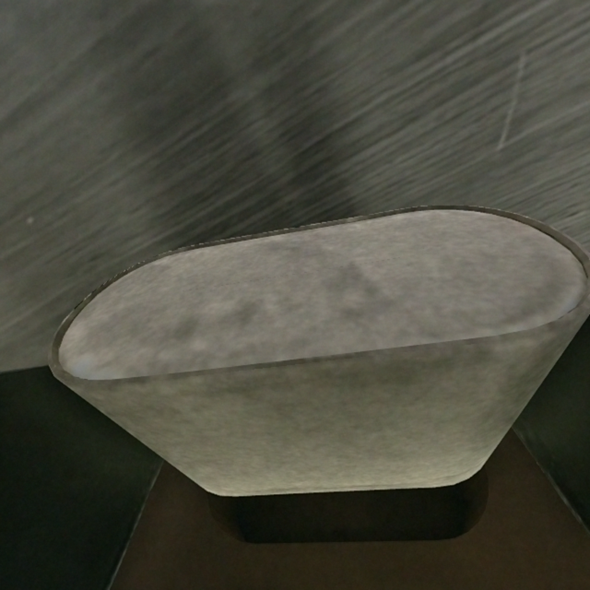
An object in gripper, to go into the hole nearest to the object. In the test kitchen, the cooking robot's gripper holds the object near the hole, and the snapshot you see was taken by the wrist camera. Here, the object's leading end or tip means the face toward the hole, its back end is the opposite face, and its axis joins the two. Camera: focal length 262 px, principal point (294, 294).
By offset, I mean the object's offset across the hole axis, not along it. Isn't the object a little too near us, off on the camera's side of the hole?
No
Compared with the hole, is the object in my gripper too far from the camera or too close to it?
It's too far from the camera.
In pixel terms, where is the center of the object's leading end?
(324, 414)
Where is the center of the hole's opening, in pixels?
(335, 457)
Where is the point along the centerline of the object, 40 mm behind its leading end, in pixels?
(292, 289)
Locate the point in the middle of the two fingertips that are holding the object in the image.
(309, 323)
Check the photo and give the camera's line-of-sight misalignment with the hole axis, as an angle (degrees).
20°
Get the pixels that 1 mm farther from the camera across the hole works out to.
4.0
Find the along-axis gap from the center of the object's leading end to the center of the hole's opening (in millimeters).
18 mm
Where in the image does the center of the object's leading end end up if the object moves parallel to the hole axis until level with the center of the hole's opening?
(332, 445)
